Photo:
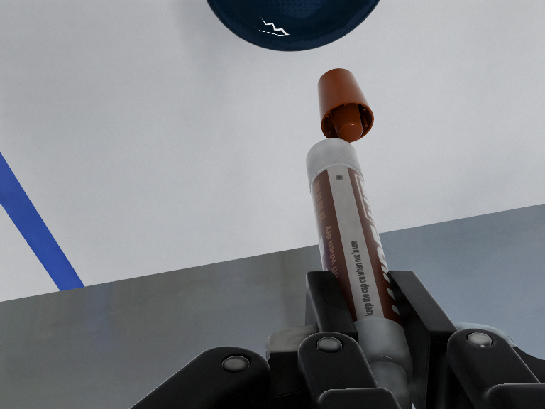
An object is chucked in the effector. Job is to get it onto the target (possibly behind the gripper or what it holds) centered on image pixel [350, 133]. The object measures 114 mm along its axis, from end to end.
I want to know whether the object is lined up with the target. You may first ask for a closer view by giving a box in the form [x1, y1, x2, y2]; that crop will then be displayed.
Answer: [260, 110, 430, 280]
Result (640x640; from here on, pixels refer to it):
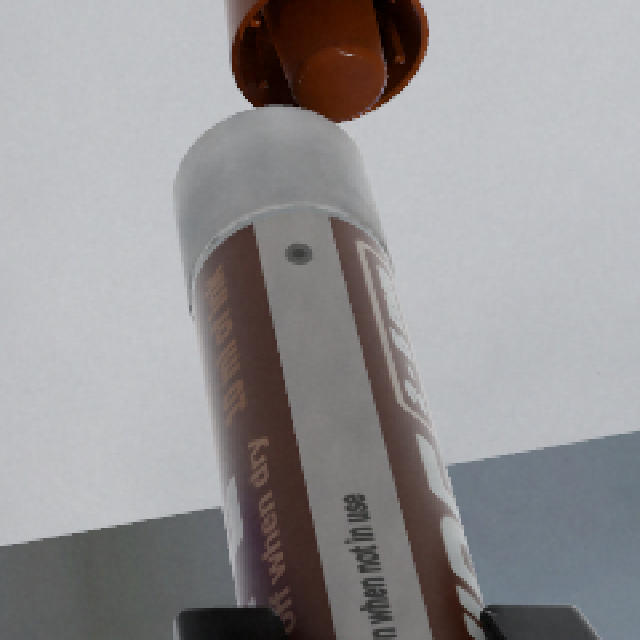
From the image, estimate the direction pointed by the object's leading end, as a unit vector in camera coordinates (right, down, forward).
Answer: [-0.04, -0.60, 0.80]
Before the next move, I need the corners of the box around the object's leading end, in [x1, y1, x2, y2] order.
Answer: [172, 104, 367, 268]
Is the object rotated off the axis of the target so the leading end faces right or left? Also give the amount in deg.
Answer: right, 1°
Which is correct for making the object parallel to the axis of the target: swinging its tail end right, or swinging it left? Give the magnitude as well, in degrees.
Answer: right, 1°
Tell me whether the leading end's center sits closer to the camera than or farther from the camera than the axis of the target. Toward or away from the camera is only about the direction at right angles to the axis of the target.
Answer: farther
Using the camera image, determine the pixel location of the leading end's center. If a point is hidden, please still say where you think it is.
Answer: [269, 188]
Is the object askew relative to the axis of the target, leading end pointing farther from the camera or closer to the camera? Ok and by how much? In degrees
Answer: farther, 10°
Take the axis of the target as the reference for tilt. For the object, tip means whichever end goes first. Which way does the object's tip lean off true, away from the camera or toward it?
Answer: Away
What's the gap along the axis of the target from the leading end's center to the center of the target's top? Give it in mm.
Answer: 6 mm
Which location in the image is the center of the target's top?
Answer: [341, 88]
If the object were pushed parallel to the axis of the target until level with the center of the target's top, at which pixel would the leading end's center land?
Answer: [259, 145]
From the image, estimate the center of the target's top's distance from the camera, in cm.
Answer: 22.3 cm
